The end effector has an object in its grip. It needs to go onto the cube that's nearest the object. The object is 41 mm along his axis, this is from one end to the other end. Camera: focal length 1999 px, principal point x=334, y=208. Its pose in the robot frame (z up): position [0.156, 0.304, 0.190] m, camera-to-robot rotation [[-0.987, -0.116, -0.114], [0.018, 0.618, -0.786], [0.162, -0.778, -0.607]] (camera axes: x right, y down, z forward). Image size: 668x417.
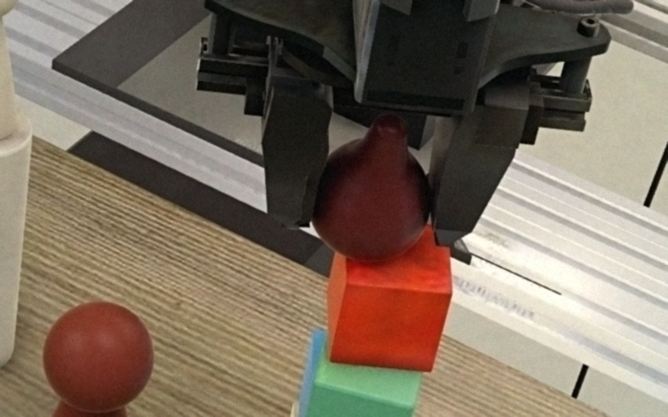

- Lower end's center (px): x=363, y=222
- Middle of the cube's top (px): x=397, y=251
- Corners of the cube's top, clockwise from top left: x=343, y=210, x=448, y=224, x=454, y=294, x=343, y=280
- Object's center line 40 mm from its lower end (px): x=391, y=123
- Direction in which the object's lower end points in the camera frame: [-0.17, 0.64, 0.75]
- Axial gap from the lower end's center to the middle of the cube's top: 4.6 mm
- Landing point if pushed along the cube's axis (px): x=360, y=234
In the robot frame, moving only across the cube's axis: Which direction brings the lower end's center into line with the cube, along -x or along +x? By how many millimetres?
-x, 10.0 mm
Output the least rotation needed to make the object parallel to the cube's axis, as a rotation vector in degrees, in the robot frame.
[12, 0, 0]
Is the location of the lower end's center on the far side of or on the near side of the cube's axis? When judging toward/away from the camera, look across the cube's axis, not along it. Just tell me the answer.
Far side
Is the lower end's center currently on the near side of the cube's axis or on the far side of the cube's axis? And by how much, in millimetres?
Far side, 3.7 mm
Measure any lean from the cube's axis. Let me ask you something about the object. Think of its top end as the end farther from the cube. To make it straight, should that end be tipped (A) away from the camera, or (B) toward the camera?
A
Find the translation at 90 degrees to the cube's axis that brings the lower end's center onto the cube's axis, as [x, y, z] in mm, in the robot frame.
[-10.0, 5.5, 0.0]
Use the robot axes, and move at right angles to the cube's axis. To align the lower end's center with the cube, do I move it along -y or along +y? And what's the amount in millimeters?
+y, 5.5 mm
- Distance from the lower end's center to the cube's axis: 11.4 mm
